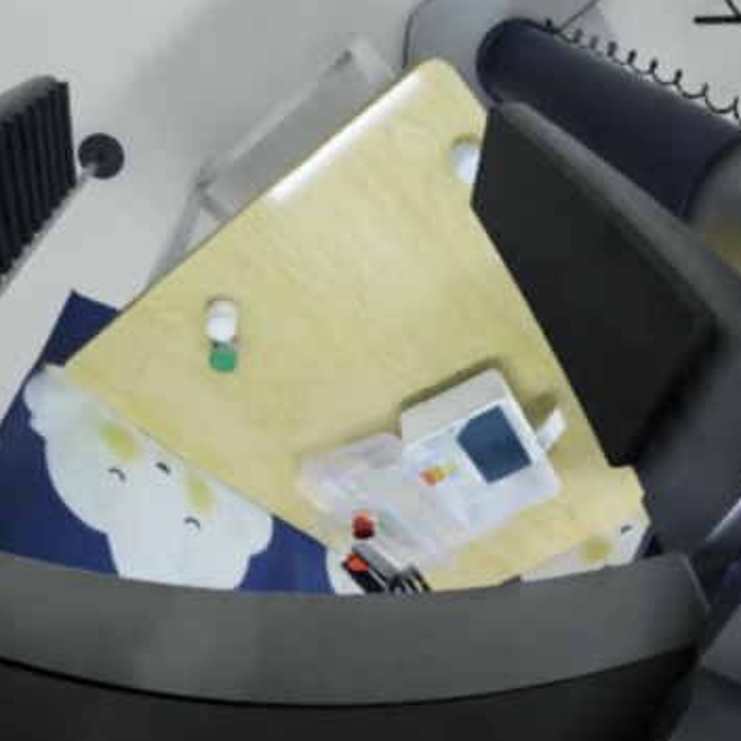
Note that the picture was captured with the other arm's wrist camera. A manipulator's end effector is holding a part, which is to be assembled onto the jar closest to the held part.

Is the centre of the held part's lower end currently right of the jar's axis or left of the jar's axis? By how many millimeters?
Hard to tell from this view: somewhere between 14.0 mm left and 3.0 mm left. A closer look or another angle would help.

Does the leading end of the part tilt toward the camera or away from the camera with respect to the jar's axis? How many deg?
Away, 3°

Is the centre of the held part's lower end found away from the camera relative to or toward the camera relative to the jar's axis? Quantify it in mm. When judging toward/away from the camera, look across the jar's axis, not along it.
Unclear from this view: probably between 6.0 mm away and 29.0 mm away. A closer look or another angle would help.
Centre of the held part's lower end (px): x=360, y=556
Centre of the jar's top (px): x=363, y=534
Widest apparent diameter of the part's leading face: 27 px
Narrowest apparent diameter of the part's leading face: 13 px
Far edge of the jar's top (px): x=364, y=539
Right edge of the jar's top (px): x=374, y=533
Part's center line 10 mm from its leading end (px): x=360, y=563

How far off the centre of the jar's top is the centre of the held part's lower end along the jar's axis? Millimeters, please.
Can't tell exactly from this far: roughly 9 to 85 mm. A closer look would settle it.
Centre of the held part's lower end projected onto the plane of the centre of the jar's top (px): x=358, y=540
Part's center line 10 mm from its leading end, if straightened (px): x=360, y=563
